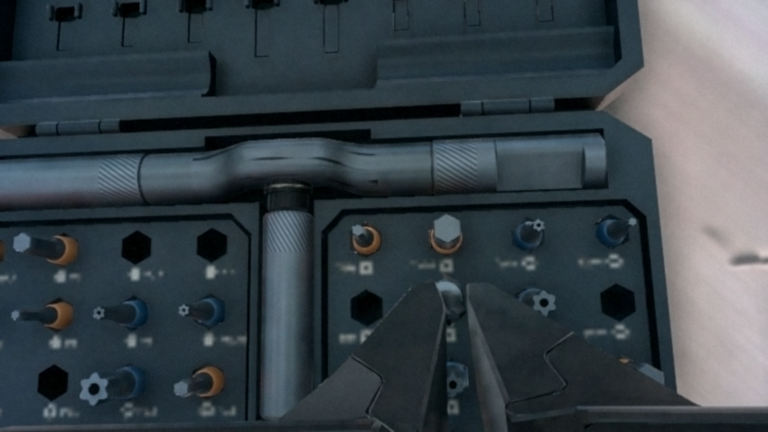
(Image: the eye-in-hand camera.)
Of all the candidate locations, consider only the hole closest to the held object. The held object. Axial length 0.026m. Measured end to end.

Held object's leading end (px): [441, 290]
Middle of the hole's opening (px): [448, 306]
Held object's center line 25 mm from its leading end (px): [452, 315]
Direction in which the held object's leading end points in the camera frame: [0.02, -0.04, 1.00]
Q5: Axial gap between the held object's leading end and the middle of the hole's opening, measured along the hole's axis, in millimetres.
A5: Unclear from nearly end-on: probably 3 to 18 mm. A side view would settle it.
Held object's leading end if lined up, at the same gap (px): [449, 304]
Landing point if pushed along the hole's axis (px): [441, 293]
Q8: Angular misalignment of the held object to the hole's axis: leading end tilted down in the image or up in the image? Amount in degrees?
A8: Up, 12°
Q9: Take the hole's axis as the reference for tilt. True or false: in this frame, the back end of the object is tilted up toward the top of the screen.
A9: False
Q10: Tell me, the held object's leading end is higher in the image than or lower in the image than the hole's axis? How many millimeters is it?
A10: Higher, 3 mm
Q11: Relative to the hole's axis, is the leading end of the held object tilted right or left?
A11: Left
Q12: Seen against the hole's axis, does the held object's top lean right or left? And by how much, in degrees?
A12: Right, 3°
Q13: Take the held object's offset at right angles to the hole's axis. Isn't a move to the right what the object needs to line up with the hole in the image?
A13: Yes
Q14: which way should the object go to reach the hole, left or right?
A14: right
